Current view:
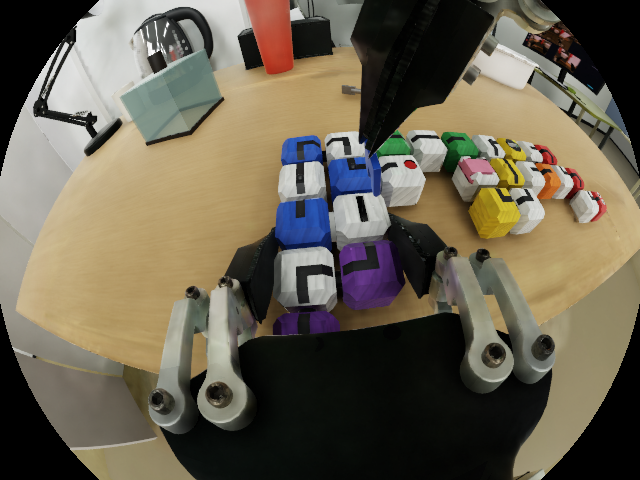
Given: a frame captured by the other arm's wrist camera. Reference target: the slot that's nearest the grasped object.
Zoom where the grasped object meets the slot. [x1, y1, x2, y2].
[290, 130, 410, 250]
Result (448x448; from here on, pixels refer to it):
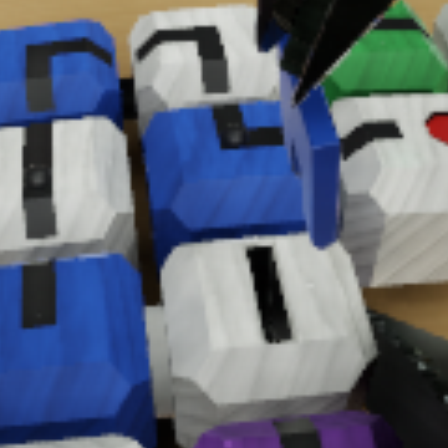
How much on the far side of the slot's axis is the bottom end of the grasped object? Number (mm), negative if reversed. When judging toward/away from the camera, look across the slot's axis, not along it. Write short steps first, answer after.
Bottom at [309, 201], slot at [268, 289]
Gap along the axis ≈ 17.0 mm
Pushed straight in, it lands at [298, 287]
Its miss has a component of 5.5 px further from the camera
Scale that way ≈ 5.56 px/mm
Offset = 5.5 / 5.56 = 1.0 mm
Answer: 1.0
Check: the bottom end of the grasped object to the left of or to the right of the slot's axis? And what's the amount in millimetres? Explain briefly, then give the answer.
Bottom at [309, 201], slot at [268, 289]
Gap along the axis ≈ 17.0 mm
Pushed straight in, it lands at [298, 287]
Its miss has a component of 29.4 px to the right
Scale that way ≈ 7.19 px/mm
Offset = 29.4 / 7.19 = 4.1 mm
Answer: right, 4.1 mm
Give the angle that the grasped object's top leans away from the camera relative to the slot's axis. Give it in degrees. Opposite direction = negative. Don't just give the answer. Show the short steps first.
If it were straight, the grasped object would be seen about 46° from end-on
It's seen about 33° from end-on
Its top leans 46 - 33 = 13° nearer to the camera, so its bottom points further from the camera
Answer: -13
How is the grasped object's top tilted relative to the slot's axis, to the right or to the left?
left
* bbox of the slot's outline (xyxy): [245, 243, 293, 339]
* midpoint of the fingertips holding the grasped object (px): [287, 90]
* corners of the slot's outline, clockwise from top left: [245, 245], [271, 243], [293, 337], [264, 339]
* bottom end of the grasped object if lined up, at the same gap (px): [276, 203]
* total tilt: 14°
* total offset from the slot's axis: 4.2 mm
